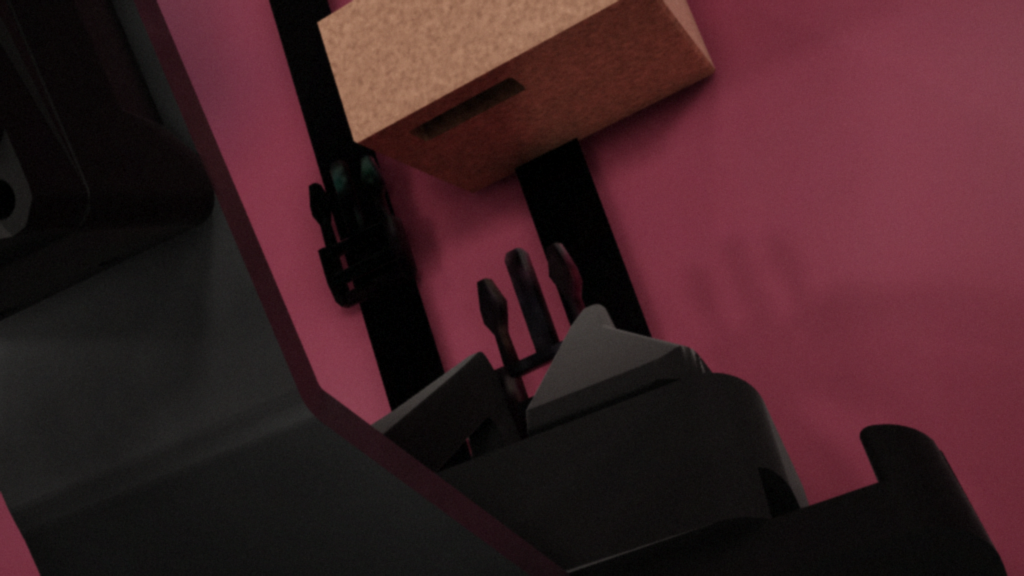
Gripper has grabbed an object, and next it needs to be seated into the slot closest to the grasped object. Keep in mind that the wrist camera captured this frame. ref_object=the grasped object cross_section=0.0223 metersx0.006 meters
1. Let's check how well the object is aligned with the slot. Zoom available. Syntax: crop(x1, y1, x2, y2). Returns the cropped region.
crop(210, 60, 700, 550)
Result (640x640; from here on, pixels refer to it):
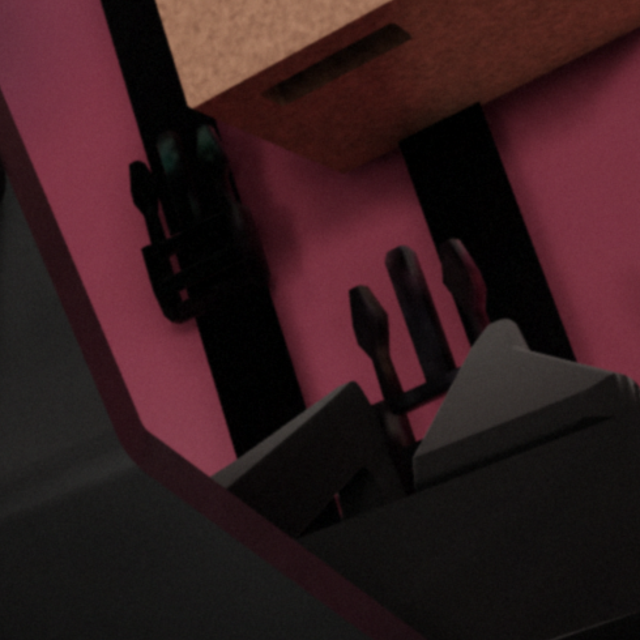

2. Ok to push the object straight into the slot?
No. Roll the object 5° clockwise, as seen from its back end. Then guide it straight in.

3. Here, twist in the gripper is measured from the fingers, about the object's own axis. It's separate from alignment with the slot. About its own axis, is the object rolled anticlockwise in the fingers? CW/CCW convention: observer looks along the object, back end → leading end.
yes

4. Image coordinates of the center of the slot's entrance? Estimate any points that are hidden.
(335, 65)

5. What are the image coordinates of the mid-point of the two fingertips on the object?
(442, 388)

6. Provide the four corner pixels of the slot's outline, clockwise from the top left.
(257, 94), (392, 21), (414, 37), (282, 106)

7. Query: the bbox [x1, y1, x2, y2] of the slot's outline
[257, 21, 414, 106]

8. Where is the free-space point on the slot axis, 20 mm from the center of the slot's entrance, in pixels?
(375, 182)

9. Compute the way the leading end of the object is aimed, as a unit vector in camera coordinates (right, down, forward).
[-0.32, -0.91, 0.26]

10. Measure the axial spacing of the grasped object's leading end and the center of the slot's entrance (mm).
31 mm

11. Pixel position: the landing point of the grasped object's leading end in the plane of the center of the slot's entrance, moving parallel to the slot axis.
(334, 67)

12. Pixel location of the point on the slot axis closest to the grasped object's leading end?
(398, 249)

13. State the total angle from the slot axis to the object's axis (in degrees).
1°
